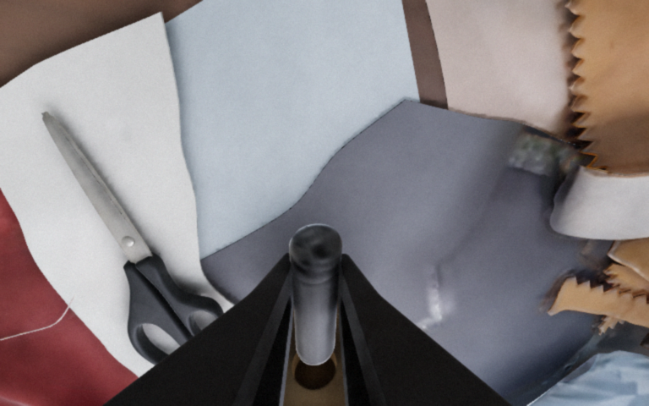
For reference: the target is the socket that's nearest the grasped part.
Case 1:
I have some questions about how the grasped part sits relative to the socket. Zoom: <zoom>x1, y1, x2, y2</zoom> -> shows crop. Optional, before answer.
<zoom>180, 186, 400, 406</zoom>
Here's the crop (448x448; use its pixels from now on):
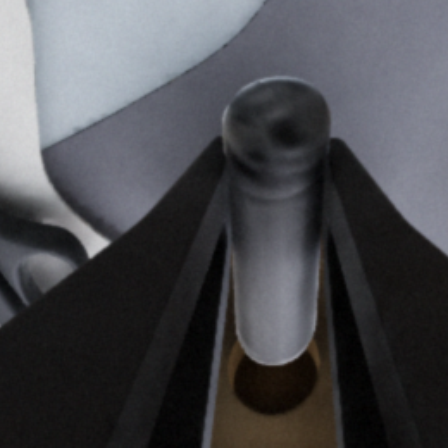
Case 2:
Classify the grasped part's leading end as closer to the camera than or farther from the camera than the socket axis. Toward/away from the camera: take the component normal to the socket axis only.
farther
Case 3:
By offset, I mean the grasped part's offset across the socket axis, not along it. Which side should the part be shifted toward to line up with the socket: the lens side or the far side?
the lens side
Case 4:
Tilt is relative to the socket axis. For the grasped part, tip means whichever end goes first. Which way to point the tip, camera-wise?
Away from the camera.
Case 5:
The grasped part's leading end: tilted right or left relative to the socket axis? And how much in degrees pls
left, 3°
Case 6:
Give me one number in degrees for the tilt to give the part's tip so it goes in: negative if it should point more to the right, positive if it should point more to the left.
-3°
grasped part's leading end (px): [274, 336]
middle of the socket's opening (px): [273, 363]
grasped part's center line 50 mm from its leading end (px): [273, 149]
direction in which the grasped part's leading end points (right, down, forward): [-0.01, 0.86, 0.51]
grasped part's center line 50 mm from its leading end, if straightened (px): [263, 223]
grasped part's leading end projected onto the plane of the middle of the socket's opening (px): [275, 344]
